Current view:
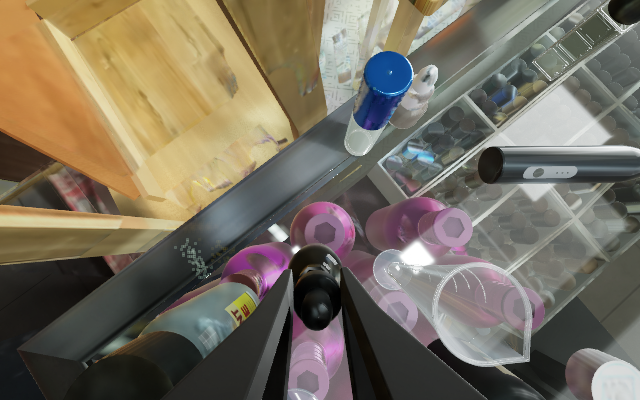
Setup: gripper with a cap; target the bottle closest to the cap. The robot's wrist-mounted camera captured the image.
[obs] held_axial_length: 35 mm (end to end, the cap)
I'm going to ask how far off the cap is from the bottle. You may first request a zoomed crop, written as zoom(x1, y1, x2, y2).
zoom(270, 240, 370, 340)
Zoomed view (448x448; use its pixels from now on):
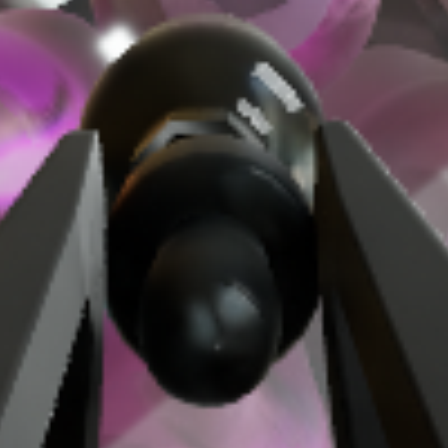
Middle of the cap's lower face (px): (212, 237)
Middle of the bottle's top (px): (199, 191)
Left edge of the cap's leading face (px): (109, 237)
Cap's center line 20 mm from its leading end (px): (210, 292)
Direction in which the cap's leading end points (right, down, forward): [0.00, 0.13, 0.99]
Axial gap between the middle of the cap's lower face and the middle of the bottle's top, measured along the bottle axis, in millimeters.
Hard to tell when looking along the axis: about 1 to 15 mm. A look from the side would settle it.
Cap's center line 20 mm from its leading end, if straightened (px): (211, 291)
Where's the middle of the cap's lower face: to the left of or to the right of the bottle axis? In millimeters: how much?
1.5 mm right
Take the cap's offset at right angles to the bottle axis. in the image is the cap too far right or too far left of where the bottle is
too far right
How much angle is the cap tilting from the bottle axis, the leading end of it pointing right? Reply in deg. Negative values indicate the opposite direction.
0
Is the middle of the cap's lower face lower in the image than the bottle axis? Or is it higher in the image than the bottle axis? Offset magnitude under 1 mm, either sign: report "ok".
Lower
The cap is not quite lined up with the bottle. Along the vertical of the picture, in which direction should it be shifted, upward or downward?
Upward
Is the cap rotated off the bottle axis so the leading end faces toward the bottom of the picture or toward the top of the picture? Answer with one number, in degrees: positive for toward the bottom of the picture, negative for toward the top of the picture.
0
